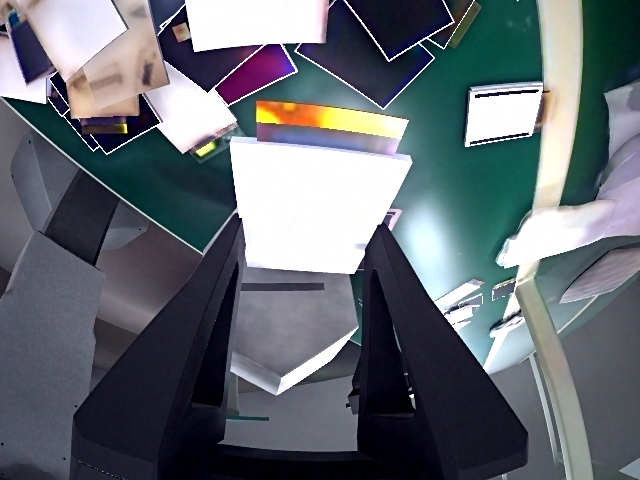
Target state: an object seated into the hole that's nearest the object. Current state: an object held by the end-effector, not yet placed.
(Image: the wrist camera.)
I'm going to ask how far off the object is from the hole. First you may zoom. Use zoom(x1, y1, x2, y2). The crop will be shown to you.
zoom(120, 70, 440, 390)
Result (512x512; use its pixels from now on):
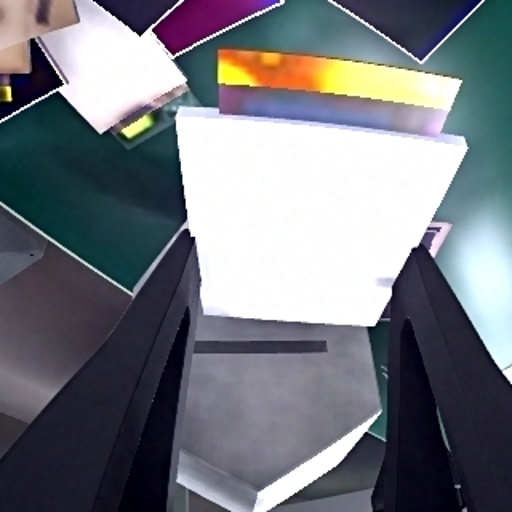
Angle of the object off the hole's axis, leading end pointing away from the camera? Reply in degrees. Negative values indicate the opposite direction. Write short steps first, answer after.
If it were straight, the object would be seen about 33° from end-on
It's seen about 27° from end-on
Its back end leans 33 - 27 = 6° nearer to the camera, so its leading end points further from the camera
Answer: 6
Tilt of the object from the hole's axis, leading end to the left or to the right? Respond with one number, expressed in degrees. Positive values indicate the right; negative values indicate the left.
1
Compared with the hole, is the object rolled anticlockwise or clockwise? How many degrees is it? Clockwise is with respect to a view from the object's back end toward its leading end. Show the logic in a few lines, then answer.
Across its leading end, its midline runs from [206, 310] to [372, 322]
Matched to the hole, that would run from [205, 318] to [371, 314]
So it's rolled about 6° clockwise
Answer: clockwise, 6°
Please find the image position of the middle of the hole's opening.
[250, 347]
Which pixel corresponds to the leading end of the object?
[290, 316]
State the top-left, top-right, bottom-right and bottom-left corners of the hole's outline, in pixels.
[172, 340], [326, 340], [327, 352], [171, 353]
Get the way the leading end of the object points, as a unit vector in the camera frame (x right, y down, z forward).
[-0.14, 0.52, 0.84]
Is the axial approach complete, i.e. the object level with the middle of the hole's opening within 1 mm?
no
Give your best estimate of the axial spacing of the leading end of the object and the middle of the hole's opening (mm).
20.5 mm
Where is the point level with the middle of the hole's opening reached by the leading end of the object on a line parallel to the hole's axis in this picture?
[282, 353]
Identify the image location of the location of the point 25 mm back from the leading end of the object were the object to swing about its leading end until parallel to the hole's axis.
[303, 254]
